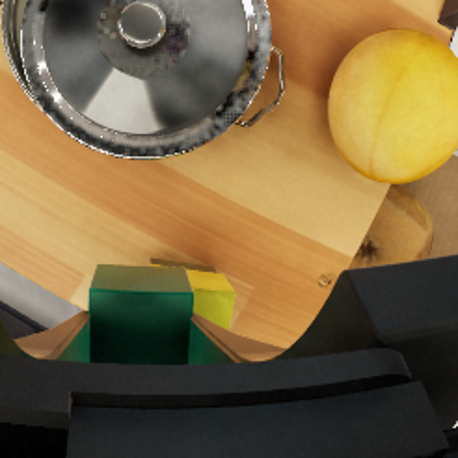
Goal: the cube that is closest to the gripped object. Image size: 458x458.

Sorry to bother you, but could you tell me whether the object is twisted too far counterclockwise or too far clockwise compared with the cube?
Counterclockwise
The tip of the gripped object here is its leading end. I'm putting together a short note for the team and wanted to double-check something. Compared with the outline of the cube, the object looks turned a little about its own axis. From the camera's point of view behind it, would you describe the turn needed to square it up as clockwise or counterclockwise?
Clockwise
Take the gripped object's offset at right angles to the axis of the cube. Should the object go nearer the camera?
No
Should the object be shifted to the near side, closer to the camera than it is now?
No
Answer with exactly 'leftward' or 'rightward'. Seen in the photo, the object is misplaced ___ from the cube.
leftward
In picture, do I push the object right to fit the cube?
Yes
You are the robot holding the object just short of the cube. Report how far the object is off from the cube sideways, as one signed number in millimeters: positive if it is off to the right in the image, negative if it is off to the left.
-15 mm
